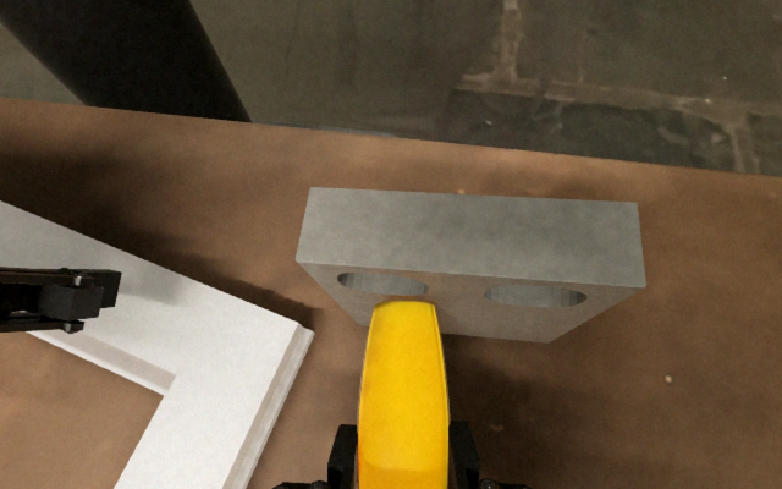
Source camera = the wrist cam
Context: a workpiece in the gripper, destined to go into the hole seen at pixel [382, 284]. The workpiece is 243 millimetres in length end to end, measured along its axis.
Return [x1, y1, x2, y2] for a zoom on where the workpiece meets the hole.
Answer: [230, 149, 570, 489]
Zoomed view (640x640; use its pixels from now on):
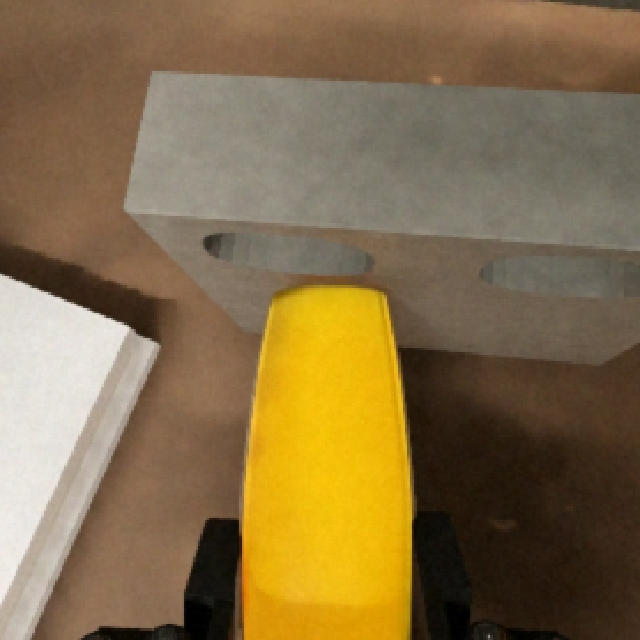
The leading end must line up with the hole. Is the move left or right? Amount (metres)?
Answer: Left, 0.0088 m
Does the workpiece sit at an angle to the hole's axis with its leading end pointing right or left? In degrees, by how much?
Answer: Left, 5.1°
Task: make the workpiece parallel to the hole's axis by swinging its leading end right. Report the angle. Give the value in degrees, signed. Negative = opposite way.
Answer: 5.1
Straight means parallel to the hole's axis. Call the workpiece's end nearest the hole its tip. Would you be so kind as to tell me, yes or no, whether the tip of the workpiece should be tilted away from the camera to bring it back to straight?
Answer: No
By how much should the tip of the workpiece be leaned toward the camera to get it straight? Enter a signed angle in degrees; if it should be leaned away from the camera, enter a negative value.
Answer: 6.7°
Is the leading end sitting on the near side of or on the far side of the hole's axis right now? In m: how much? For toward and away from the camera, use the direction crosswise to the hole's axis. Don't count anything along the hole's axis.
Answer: Far side, 0.0193 m
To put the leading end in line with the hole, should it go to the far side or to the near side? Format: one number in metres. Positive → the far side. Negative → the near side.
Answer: -0.0193
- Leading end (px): (329, 288)
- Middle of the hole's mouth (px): (288, 255)
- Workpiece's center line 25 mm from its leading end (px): (328, 410)
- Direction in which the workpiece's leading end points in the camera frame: [0.02, -0.89, 0.46]
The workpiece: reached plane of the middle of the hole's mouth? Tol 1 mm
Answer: Yes
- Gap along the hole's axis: 0.0010 m
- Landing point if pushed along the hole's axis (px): (329, 284)
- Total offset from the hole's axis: 0.0212 m
